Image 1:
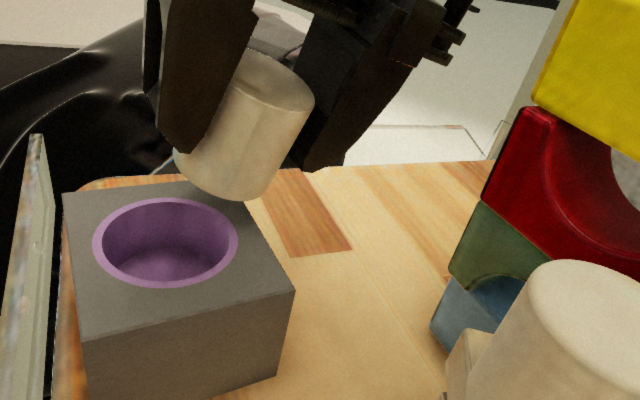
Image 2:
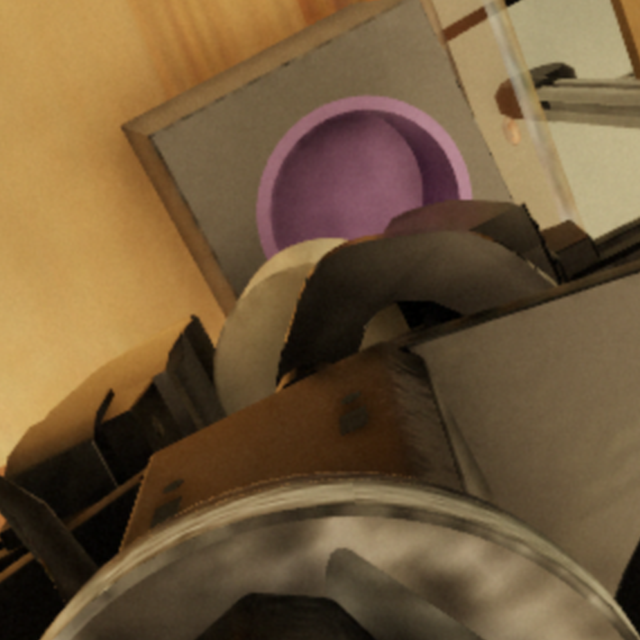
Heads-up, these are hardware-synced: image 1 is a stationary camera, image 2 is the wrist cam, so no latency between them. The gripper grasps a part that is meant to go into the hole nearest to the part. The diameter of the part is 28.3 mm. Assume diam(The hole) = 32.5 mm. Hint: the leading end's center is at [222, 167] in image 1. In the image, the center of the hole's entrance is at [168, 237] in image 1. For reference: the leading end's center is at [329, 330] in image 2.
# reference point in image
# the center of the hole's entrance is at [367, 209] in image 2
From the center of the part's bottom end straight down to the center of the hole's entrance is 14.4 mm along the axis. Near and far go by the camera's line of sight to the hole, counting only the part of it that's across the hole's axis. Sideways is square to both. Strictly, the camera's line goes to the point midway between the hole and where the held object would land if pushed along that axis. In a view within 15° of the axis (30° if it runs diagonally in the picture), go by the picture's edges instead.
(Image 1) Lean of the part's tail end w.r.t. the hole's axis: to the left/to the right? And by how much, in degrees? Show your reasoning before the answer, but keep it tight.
Leading end at [222, 167]
30 mm back along its center line: [265, 77]
If it were straight, that would be at [230, 64]
The difference has a component of 34.7 px to the right
At about 4.07 px/mm, that's 34.7 / 4.07 = 8.5 mm
Its tail end leans asin(8.5 / 30) = 16° that way, so its leading end points to the left
So: right, 16°
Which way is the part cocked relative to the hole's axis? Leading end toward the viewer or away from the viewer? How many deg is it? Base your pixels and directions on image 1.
away, 5°
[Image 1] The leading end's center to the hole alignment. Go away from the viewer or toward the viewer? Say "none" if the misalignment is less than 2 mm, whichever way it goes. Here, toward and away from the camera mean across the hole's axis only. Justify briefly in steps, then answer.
Image 1: leading end at [222, 167], hole at [168, 237]
Image 2: leading end at [329, 330], hole at [367, 209]
Let g be the gap along the axis, d the offset away from image 1's camera, and s the offset to the right in image 1
s ≈ 13.3 mm
In image 1 it looks 19.8 mm out along the axis: 0.76 g + 0.65 d - 0.04 s = 19.8
In image 2 it looks 19.3 mm across the axis (down is positive): 0.86 d + 0.51 s = 19.3
Solving: g = 14.3 mm, d = 14.6 mm
So: toward
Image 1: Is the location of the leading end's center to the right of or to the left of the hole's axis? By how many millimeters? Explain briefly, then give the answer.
Leading end at [222, 167], hole at [168, 237]
Gap along the axis ≈ 14.4 mm
Pushed straight in, it lands at [218, 207]
Its miss has a component of 48.4 px to the right
Scale that way ≈ 3.63 px/mm
Offset = 48.4 / 3.63 = 13.3 mm
So: right, 13.3 mm
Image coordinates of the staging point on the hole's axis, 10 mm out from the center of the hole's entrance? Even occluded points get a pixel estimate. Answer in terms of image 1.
[168, 208]
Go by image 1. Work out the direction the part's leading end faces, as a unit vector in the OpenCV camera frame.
[-0.47, 0.71, 0.52]
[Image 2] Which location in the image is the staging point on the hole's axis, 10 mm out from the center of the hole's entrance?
[386, 215]
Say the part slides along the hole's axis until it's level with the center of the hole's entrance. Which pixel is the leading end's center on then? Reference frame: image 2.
[305, 313]
